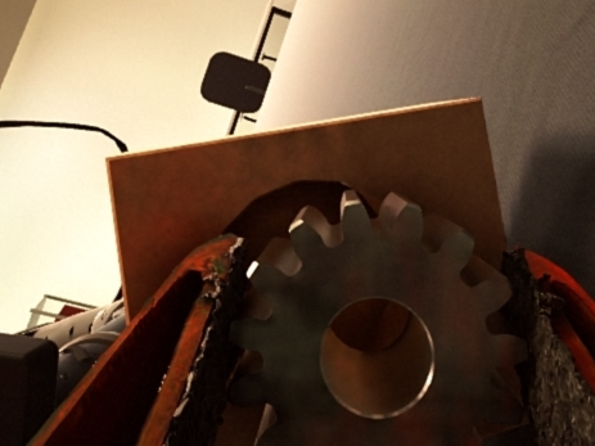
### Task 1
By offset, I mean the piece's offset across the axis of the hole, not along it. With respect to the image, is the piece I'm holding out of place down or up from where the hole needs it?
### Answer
down
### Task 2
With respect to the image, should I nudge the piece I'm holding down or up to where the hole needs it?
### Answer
up
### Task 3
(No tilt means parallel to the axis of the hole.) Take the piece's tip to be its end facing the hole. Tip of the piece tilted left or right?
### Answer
Right
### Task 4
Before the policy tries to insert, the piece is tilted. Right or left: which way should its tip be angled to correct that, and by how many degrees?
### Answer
Left, 14 degrees
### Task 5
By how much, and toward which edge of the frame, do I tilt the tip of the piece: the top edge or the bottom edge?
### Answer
2° toward the top edge
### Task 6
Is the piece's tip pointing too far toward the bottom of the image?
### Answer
Yes
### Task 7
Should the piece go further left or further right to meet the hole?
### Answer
left
